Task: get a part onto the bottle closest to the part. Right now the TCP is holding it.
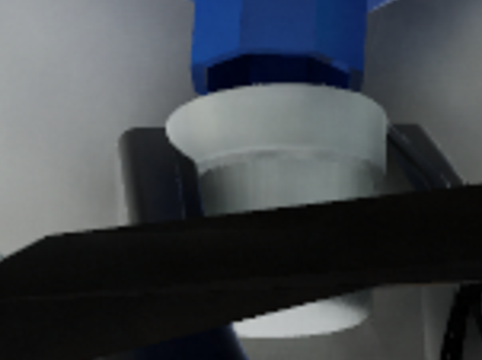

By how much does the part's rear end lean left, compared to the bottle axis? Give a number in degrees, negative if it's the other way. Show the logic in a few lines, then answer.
Leading end at [274, 120]
20 mm back along its center line: [284, 289]
If it were straight, that would be at [264, 289]
The difference has a component of 19.5 px right
At about 9.12 px/mm, that's 19.5 / 9.12 = 2.1 mm
Its rear end leans asin(2.1 / 20) = 6° that way, so its leading end points left
Answer: -6
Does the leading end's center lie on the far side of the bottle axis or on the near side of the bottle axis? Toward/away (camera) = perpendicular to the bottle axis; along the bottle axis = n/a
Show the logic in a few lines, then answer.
Leading end at [274, 120], bottle at [275, 82]
Gap along the axis ≈ 2.2 mm
Pushed straight on, it lands at [275, 103]
Its miss has a component of 21.0 px to the far side
Scale that way ≈ 3.26 px/mm
Offset = 21.0 / 3.26 = 6.4 mm
Answer: far side
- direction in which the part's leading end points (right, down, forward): [-0.01, -0.96, 0.27]
